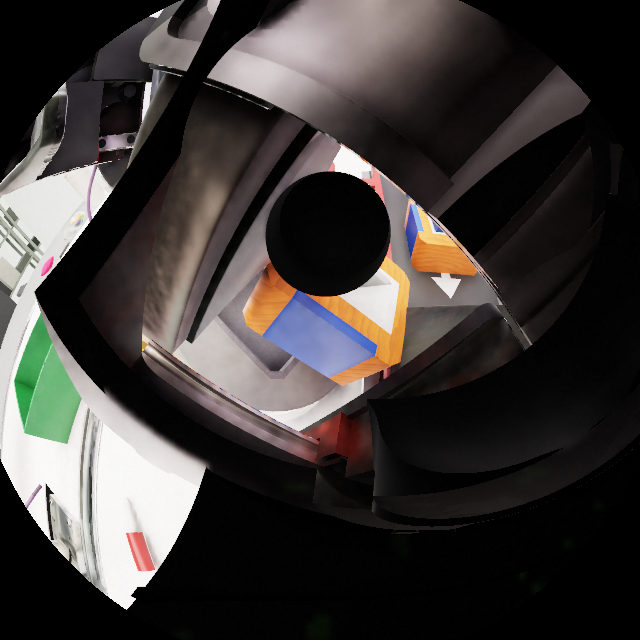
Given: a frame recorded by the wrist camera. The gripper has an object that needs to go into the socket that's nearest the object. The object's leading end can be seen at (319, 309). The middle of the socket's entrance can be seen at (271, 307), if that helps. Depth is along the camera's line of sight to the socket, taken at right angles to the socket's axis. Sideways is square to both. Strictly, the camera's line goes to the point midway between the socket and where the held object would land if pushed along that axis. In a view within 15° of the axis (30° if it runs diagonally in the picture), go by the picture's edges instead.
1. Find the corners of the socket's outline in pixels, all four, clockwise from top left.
(199, 295), (268, 254), (330, 316), (277, 377)

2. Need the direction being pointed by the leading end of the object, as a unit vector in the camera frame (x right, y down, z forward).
[-0.50, 0.43, 0.75]

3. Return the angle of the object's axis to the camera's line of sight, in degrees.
43°

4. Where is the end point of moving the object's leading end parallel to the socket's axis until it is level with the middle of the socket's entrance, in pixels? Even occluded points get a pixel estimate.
(292, 334)

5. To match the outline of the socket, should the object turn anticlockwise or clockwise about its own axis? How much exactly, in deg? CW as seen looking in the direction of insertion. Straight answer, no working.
Clockwise, 14°

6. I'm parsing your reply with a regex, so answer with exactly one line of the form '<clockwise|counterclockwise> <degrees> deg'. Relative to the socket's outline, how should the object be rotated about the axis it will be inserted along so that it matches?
clockwise 14 deg

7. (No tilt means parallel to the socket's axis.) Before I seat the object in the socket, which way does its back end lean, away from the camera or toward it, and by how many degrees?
Toward the camera, by 3 degrees.

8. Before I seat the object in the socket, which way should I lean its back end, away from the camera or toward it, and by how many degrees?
Away from the camera, by 3 degrees.

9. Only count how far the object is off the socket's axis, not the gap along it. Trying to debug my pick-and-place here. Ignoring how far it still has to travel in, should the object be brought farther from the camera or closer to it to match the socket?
Farther

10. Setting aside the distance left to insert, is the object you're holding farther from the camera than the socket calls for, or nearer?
Nearer

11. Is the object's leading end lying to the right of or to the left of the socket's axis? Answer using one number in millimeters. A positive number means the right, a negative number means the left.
21

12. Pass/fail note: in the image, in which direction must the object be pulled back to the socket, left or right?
Left

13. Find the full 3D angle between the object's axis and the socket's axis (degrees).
3°
